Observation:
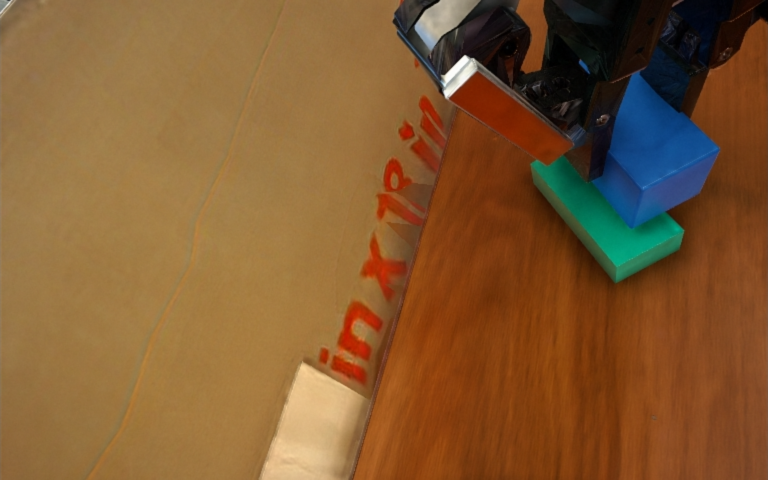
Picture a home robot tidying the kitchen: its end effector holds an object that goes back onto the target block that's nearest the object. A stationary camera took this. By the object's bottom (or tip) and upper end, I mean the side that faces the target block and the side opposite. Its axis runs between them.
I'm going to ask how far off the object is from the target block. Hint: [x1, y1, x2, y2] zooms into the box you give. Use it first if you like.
[398, 20, 768, 390]
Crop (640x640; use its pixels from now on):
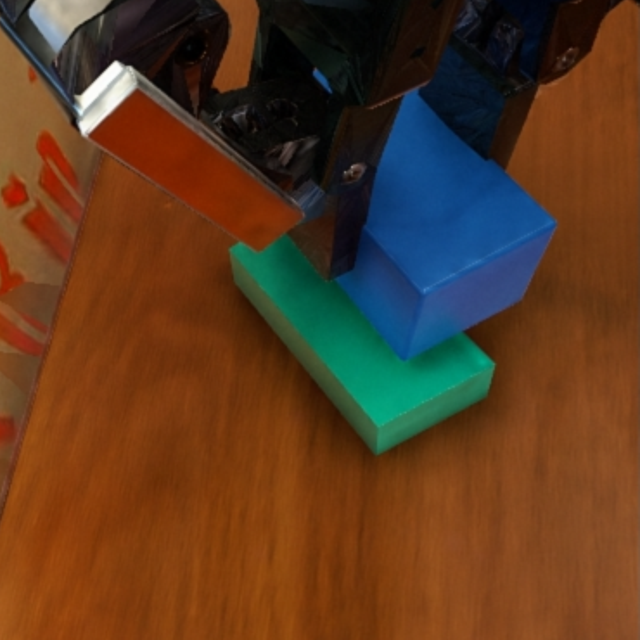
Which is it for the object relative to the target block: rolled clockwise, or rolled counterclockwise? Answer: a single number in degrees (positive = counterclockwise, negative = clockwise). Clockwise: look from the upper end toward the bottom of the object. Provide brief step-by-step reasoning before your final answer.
Across its bottom, its midline runs from (323, 266) to (435, 207)
Matched to the target block, that would run from (323, 267) to (434, 207)
So it's rolled about 1° clockwise
=> -1
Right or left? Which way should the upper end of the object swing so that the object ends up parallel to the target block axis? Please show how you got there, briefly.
Bottom at (378, 237)
20 mm back along its center line: (389, 185)
If it were straight, that would be at (382, 179)
The difference has a component of 6.9 px right
At about 5.1 px/mm, that's 6.9 / 5.1 = 1.4 mm
Its upper end leans asin(1.4 / 20) = 4° that way, so its bottom points left
=> Left
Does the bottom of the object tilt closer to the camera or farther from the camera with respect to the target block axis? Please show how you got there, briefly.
If it were straight, the object would be seen about 38° from end-on
It's seen about 34° from end-on
Its upper end leans 38 - 34 = 4° closer to the camera, so its bottom points farther from the camera
=> Farther
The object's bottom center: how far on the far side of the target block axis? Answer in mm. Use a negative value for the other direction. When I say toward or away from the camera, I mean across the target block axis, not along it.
+14.4
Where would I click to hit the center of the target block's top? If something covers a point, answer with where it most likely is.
(350, 301)
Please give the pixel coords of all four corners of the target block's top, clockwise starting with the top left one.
(227, 248), (327, 192), (497, 364), (377, 428)
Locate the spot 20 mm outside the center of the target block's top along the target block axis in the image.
(351, 248)
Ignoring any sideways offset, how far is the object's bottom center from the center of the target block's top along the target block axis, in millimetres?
5.2 mm
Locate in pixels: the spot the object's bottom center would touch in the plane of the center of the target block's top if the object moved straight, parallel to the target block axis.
(378, 250)
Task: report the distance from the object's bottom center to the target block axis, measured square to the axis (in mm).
15.4 mm
